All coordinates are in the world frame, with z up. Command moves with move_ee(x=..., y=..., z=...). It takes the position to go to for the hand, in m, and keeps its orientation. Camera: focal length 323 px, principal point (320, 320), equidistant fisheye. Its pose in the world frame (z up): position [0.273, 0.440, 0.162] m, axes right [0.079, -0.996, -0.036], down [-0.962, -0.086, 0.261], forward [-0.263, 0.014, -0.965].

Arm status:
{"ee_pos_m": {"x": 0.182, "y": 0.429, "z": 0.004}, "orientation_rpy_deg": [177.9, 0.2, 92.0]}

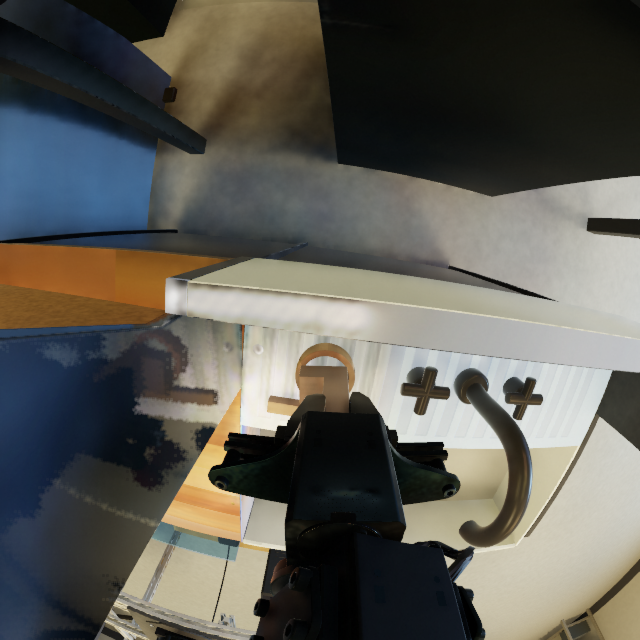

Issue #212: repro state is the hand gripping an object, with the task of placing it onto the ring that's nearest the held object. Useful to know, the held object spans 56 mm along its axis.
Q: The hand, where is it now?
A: {"x": 0.182, "y": 0.429, "z": 0.004}

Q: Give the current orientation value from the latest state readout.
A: [177.9, 0.2, 92.0]
